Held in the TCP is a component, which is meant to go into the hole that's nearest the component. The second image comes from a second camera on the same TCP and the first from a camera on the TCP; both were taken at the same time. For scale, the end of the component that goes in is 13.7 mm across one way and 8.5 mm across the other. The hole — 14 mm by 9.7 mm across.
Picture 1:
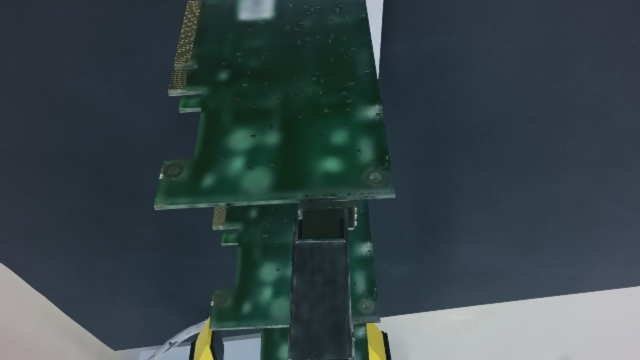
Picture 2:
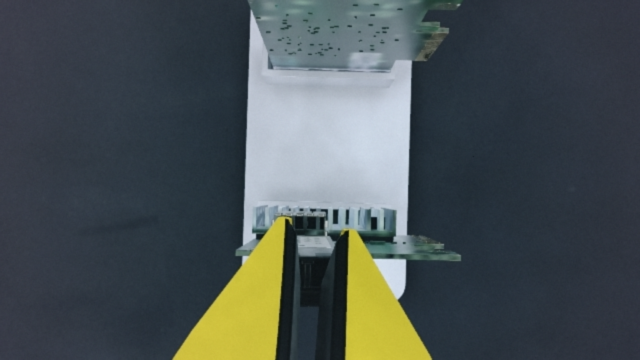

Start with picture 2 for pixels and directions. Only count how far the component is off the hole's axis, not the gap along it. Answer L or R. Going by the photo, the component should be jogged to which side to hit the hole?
L
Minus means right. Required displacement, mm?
1.6 mm
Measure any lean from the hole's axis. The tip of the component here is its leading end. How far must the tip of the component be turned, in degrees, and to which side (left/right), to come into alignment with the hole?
2 degrees, right
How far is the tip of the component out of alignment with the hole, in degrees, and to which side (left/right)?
2 degrees, left
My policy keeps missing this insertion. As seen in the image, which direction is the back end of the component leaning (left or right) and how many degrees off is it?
Right, 2 degrees
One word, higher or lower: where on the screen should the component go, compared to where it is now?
higher
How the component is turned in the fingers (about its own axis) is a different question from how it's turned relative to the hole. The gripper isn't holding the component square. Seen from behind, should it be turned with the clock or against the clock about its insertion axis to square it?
It should be turned with the clock.
